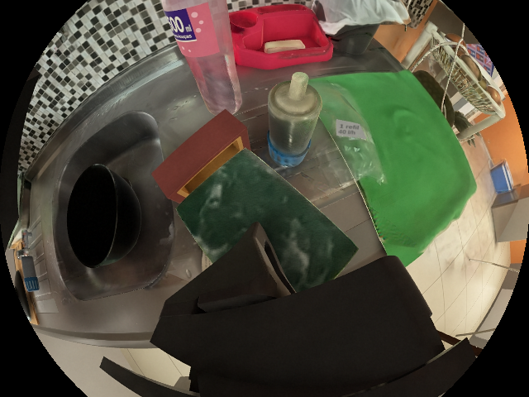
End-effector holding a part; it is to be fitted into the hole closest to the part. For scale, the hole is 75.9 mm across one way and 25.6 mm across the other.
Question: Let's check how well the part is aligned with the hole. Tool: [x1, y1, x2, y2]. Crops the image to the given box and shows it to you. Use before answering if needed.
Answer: [40, 20, 370, 350]
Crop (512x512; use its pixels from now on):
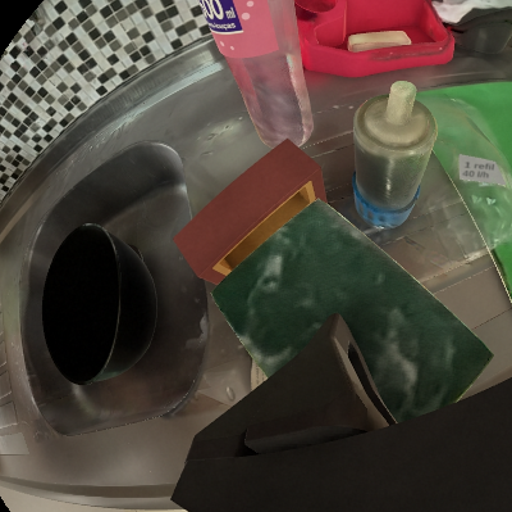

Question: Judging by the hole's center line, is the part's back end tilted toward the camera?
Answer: Yes

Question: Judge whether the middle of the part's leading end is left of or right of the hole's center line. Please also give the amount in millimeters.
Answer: 7.1 mm left

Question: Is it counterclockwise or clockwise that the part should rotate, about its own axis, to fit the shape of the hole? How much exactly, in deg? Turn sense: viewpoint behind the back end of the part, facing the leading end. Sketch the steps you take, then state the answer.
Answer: Across its leading end, its midline runs from (220, 298) to (321, 209)
Matched to the hole, that would run from (221, 298) to (321, 208)
So it's rolled about 2° clockwise
Answer: 2° counterclockwise

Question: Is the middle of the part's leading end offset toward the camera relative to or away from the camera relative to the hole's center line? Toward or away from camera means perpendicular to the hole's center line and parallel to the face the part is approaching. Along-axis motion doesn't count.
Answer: Toward
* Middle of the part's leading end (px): (270, 252)
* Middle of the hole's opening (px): (266, 230)
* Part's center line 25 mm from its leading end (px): (298, 283)
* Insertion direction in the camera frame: [-0.69, -0.71, 0.15]
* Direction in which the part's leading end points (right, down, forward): [-0.67, -0.65, 0.36]
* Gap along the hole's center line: 29.1 mm
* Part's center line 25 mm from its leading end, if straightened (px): (300, 286)
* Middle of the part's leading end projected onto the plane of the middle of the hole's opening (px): (240, 217)
